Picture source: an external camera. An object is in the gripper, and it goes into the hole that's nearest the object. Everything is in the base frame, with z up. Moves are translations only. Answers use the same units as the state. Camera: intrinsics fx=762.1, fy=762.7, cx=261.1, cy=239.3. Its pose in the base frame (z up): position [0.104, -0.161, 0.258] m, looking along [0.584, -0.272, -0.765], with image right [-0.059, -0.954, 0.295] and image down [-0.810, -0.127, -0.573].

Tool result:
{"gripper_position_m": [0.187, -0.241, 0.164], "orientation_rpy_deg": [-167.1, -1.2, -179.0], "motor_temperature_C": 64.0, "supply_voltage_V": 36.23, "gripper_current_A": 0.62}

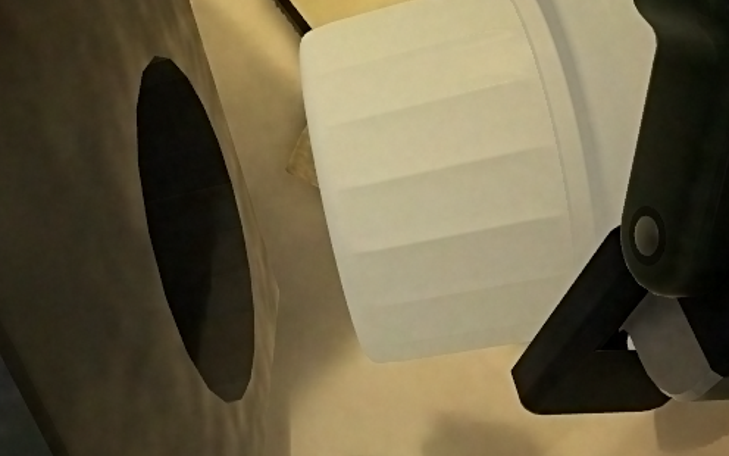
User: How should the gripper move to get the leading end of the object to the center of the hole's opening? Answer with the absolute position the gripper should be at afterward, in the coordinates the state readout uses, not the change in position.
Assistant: [0.184, -0.220, 0.155]

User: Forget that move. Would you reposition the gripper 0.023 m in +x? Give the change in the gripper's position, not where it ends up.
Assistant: [0.023, 0.000, 0.000]
